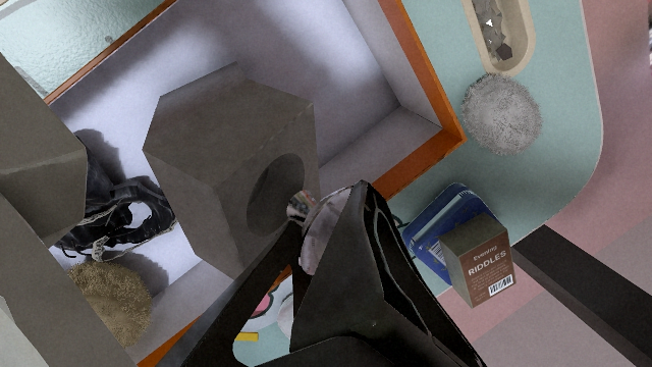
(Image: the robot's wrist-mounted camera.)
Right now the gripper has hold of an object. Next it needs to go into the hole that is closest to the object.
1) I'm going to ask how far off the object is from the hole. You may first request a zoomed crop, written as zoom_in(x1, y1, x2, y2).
zoom_in(190, 100, 380, 290)
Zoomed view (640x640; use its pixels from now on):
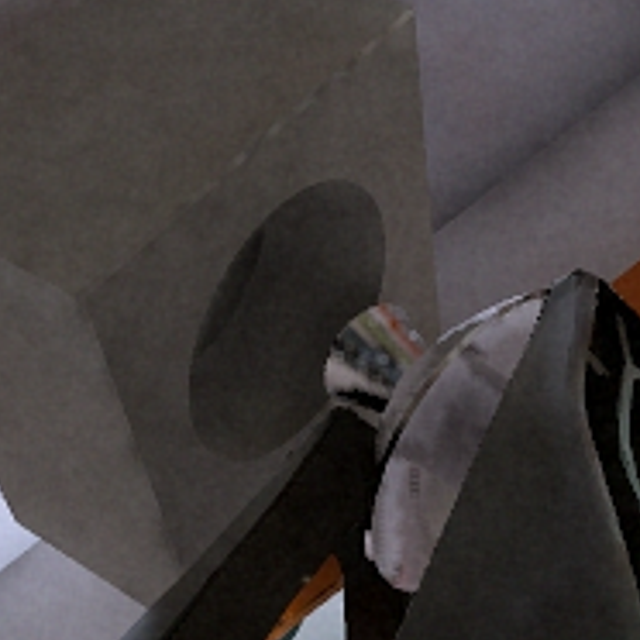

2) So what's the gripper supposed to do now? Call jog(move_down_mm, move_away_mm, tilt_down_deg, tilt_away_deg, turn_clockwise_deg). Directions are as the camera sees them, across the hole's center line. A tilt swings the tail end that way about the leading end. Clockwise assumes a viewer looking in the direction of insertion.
jog(0.7, -0.5, -7, 8, 0)
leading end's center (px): (362, 350)
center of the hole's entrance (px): (295, 323)
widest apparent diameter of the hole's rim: 308 px
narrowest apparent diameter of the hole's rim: 154 px
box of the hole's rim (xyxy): [188, 179, 385, 462]
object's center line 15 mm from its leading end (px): (454, 415)
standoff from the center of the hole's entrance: 9.3 mm
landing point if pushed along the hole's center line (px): (299, 319)
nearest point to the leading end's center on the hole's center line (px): (358, 354)
